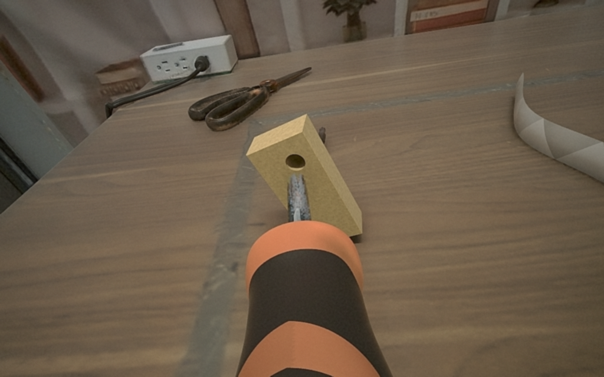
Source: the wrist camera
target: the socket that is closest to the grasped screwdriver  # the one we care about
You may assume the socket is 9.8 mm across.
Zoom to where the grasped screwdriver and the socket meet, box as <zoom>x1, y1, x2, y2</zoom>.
<zoom>220, 120, 350, 250</zoom>
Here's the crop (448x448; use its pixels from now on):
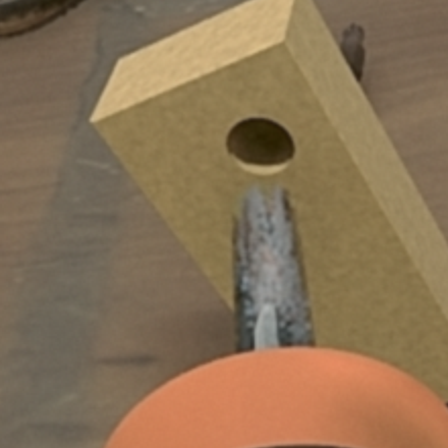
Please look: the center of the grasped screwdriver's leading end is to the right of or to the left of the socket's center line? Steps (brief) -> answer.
Leading end at x=264, y=211, socket at x=260, y=146
Gap along the axis ≈ 17.2 mm
Pushed straight in, it lands at x=281, y=134
Its miss has a component of 18.1 px to the right
Scale that way ≈ 7.11 px/mm
Offset = 18.1 / 7.11 = 2.5 mm
So: right
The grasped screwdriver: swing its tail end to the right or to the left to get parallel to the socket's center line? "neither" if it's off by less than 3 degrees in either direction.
left
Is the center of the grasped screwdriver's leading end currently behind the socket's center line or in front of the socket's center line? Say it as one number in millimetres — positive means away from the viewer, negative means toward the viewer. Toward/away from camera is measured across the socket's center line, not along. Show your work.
Leading end at x=264, y=211, socket at x=260, y=146
Gap along the axis ≈ 17.2 mm
Pushed straight in, it lands at x=281, y=134
Its miss has a component of 16.7 px toward the viewer
Scale that way ≈ 5.8 px/mm
Offset = 16.7 / 5.8 = 2.9 mm
So: -2.9
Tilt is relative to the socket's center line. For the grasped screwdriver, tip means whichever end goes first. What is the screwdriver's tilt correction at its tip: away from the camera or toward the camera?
The tip needs 12° toward the camera.
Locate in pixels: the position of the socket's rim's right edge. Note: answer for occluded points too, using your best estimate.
x=294, y=154
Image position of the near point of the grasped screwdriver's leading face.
x=270, y=182
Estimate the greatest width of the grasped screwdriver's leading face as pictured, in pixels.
66 px
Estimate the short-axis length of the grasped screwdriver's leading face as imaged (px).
57 px
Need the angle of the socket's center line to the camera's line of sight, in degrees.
36 degrees
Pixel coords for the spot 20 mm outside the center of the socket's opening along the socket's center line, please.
x=237, y=237
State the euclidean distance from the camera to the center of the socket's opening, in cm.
14.4 cm
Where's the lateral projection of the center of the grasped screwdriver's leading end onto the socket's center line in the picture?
x=241, y=223
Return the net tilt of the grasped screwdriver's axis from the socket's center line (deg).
14 degrees
